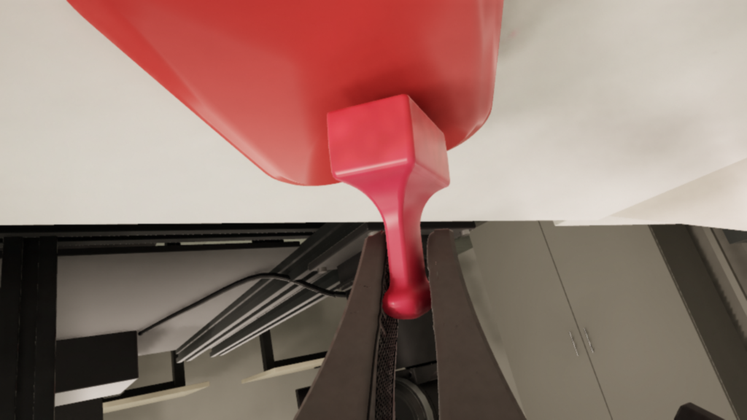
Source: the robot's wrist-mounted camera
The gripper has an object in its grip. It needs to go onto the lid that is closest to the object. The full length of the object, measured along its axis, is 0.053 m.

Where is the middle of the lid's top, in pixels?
(350, 87)
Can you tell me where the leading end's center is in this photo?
(392, 123)
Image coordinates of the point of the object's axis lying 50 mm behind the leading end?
(412, 304)
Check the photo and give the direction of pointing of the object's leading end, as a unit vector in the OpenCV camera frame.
[-0.10, -0.99, 0.12]
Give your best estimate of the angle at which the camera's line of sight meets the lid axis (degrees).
54.9°
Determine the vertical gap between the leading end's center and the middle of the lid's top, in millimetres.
6.3 mm
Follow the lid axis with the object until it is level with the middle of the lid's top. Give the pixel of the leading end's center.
(386, 105)
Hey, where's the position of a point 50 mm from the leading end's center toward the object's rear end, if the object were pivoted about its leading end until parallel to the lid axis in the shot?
(440, 299)
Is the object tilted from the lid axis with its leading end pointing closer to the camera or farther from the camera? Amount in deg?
Closer, 12.1°
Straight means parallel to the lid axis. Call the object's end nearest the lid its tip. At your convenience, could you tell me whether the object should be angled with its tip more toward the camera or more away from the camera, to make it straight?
Away
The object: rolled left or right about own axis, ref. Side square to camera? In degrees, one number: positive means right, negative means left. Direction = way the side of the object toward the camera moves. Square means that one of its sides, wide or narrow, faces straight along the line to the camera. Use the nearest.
-17.1
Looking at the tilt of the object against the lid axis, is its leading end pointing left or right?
Right
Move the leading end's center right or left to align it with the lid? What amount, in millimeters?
Left, 8.3 mm
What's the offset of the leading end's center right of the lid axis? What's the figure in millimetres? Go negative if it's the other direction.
+8.3
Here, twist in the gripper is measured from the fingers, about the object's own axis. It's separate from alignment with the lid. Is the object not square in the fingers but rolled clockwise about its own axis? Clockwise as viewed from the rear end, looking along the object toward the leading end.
No
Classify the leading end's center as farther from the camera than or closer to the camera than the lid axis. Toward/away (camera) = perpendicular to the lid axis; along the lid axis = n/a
Farther
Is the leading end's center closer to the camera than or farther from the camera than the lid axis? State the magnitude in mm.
Farther, 12.8 mm
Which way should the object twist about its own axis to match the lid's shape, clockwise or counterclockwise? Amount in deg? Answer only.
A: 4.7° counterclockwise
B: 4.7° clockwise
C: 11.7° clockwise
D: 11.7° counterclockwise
C
